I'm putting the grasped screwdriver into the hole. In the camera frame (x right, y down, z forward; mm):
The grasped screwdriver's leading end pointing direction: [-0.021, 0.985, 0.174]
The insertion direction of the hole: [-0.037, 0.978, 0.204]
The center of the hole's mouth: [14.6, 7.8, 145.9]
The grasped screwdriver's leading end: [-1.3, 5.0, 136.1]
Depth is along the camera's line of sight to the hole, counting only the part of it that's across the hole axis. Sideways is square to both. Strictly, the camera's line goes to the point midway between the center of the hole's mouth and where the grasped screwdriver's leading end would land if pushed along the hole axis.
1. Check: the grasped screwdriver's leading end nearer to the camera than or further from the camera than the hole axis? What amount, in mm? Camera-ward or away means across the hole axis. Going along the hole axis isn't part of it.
9.9 mm nearer

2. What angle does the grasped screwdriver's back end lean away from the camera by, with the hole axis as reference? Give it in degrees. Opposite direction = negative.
+2

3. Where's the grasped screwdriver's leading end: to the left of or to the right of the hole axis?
left

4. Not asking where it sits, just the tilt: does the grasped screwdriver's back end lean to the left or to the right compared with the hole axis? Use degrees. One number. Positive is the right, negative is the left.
-1
